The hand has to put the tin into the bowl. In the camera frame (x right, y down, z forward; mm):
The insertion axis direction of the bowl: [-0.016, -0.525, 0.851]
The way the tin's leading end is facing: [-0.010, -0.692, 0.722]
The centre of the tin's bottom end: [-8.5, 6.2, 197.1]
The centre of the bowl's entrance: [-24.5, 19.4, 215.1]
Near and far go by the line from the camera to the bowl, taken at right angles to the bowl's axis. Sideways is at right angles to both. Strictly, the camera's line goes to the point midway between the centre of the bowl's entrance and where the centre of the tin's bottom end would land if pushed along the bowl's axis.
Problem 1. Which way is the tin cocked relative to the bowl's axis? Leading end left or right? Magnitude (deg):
Left, 1.1°
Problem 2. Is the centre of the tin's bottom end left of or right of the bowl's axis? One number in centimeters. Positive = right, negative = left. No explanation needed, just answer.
1.3
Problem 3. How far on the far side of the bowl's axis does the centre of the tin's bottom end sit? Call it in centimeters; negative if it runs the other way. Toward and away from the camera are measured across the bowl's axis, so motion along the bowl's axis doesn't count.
-2.2
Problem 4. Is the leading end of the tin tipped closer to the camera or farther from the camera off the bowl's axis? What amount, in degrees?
Closer, 12.0°
